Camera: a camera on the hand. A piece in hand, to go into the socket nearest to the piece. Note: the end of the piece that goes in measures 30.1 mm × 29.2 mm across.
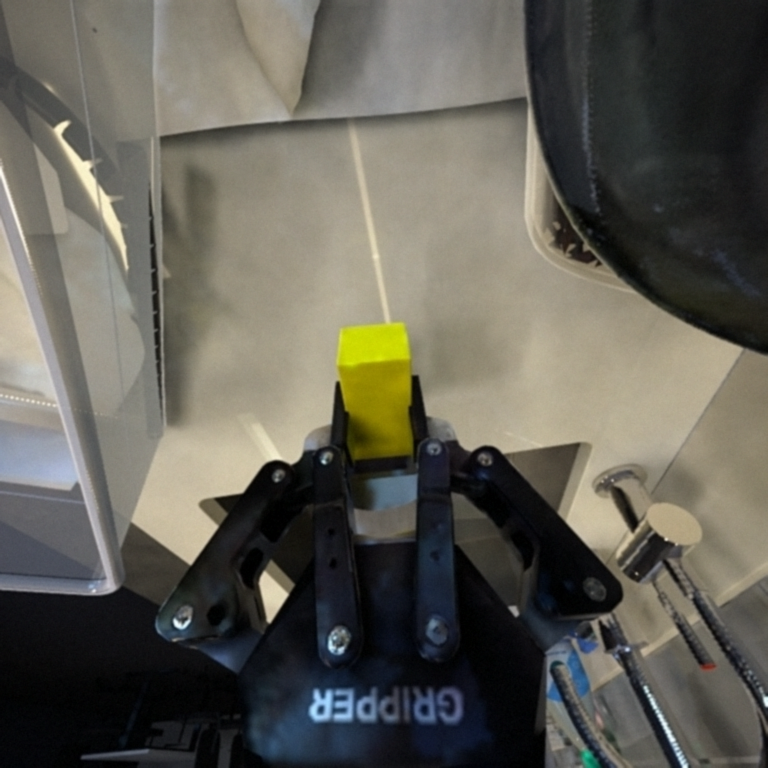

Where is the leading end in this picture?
(382, 436)

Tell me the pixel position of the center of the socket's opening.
(377, 447)

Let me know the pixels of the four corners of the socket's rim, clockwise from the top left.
(348, 429), (403, 423), (410, 468), (347, 475)

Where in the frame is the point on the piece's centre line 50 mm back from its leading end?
(374, 361)

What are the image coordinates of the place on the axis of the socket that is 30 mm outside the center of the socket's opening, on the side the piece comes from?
(372, 406)

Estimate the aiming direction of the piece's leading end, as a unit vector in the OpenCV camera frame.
[0.07, 0.77, 0.64]

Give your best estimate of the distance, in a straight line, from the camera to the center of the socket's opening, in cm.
17.4 cm

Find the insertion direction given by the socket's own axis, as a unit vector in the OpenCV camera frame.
[0.07, 0.77, 0.64]

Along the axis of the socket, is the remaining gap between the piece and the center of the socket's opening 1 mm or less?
Yes

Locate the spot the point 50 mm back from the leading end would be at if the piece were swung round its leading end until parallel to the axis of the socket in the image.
(374, 361)

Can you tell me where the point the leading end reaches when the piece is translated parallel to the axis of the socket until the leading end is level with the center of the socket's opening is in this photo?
(382, 436)

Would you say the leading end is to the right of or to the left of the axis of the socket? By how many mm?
Right, 3 mm

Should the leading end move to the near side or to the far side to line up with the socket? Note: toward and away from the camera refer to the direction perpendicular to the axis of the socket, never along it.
Near side

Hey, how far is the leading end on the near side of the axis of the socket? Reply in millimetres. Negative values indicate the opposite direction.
-7

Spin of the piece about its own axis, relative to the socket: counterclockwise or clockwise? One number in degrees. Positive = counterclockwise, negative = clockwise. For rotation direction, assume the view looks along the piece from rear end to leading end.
-1

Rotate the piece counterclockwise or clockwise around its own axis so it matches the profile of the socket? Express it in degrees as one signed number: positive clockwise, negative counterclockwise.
-1

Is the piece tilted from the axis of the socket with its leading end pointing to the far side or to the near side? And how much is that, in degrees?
0°

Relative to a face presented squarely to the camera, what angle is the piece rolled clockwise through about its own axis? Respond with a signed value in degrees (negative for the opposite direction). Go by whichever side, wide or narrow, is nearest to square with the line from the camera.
+1
